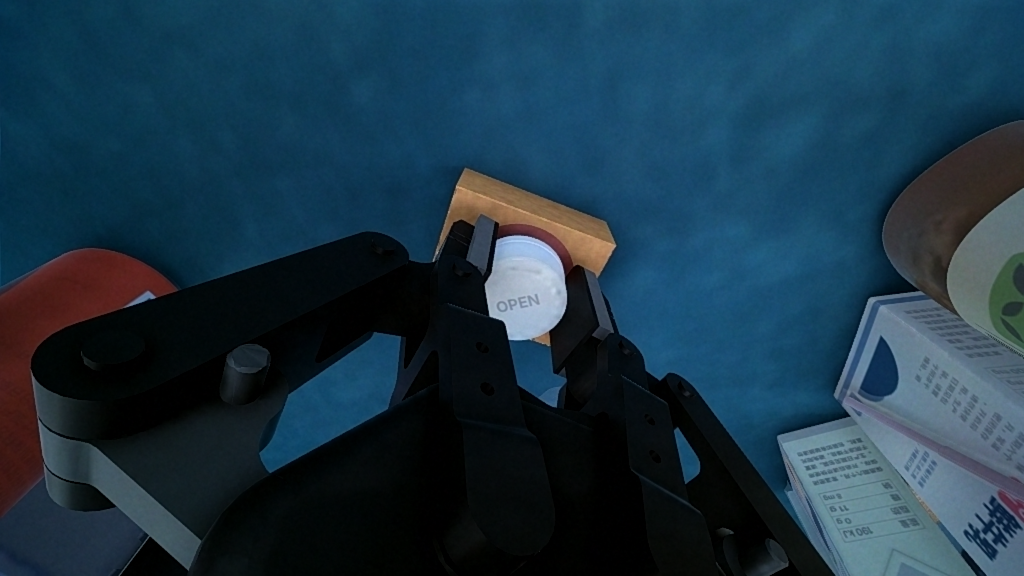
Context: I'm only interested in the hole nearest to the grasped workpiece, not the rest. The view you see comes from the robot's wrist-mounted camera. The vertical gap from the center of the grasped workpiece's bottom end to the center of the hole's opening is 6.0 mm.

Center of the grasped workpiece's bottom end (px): (517, 277)
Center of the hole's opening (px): (517, 276)
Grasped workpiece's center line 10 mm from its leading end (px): (517, 291)
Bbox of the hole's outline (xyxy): [472, 235, 562, 313]
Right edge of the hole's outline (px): (562, 278)
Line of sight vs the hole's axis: 30 degrees
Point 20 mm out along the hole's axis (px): (516, 306)
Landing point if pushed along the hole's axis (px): (518, 269)
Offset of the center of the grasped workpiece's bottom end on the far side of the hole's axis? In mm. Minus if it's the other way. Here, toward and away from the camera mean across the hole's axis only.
-3.1
